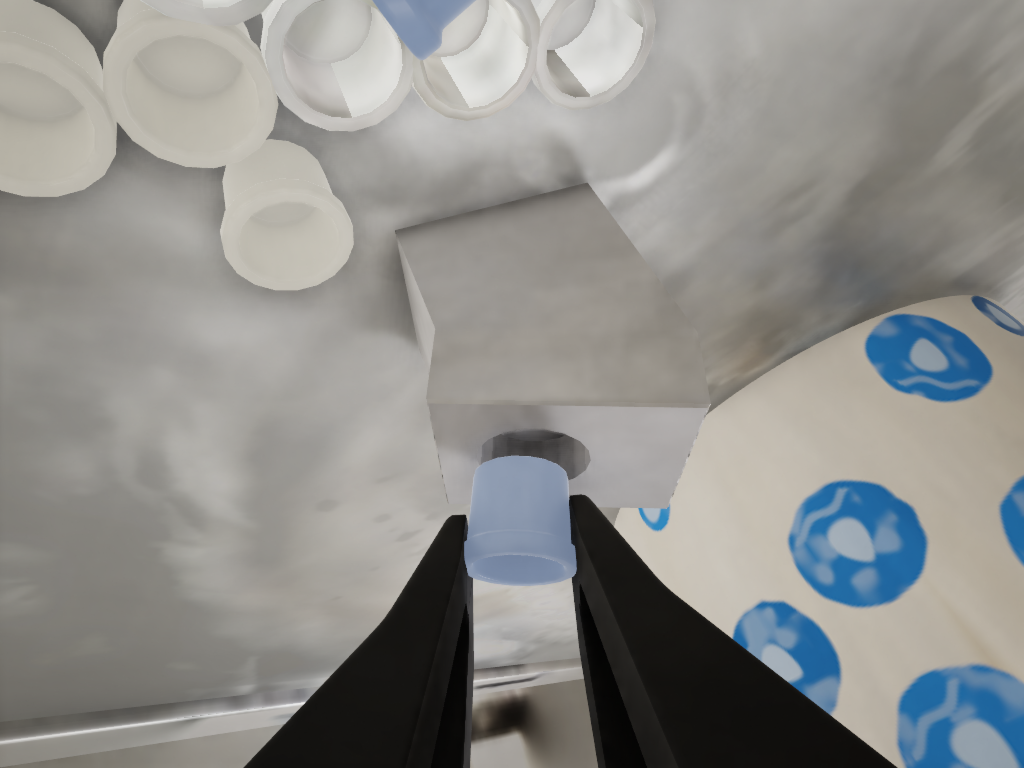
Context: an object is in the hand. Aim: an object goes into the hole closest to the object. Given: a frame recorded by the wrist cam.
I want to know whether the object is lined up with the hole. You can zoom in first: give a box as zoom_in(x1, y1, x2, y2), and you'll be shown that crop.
zoom_in(420, 390, 650, 620)
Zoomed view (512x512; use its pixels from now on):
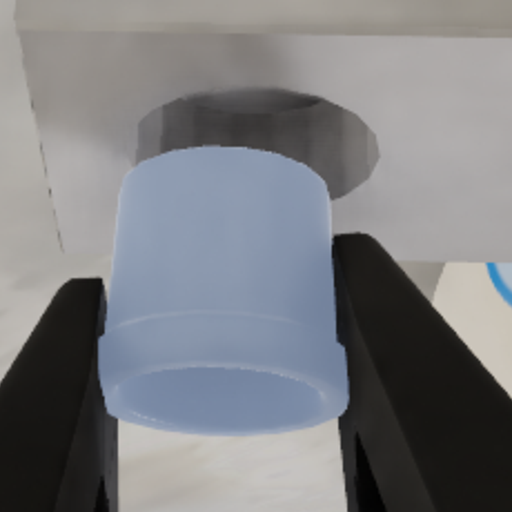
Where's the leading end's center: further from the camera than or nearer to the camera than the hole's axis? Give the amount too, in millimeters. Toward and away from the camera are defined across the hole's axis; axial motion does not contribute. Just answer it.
0.1 mm nearer
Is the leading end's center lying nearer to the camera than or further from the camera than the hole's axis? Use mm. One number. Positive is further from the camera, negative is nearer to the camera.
-0.1
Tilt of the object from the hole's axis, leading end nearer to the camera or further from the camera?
nearer
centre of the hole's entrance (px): (252, 154)
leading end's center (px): (224, 189)
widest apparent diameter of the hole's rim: 255 px
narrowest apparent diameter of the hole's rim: 126 px
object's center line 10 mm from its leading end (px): (221, 310)
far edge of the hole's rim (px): (250, 214)
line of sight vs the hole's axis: 60°
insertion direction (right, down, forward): [0.03, -0.81, 0.59]
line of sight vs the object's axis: 66°
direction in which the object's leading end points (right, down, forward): [0.03, -0.84, 0.54]
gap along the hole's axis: 3.3 mm
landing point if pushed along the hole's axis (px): (225, 153)
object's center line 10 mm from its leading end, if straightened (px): (221, 306)
